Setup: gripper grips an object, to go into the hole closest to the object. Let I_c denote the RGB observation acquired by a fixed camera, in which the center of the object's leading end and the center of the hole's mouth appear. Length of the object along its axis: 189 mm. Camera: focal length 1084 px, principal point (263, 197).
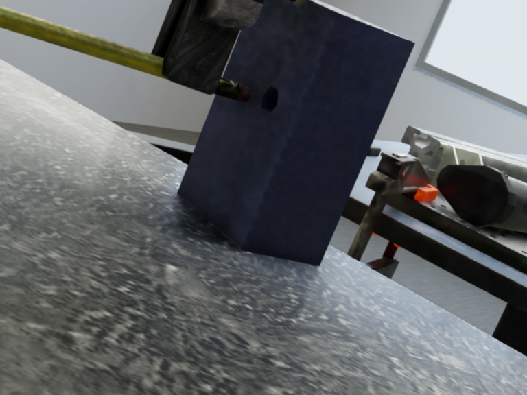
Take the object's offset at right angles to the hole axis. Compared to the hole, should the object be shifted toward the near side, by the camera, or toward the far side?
Toward the near side, 11 mm.
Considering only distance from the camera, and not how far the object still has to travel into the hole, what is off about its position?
It is too far from the camera
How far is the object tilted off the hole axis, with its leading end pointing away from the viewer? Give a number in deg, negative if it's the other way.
0
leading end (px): (246, 95)
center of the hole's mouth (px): (269, 100)
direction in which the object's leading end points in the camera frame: [0.79, 0.20, 0.58]
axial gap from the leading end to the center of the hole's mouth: 3 mm
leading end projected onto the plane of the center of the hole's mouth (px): (252, 97)
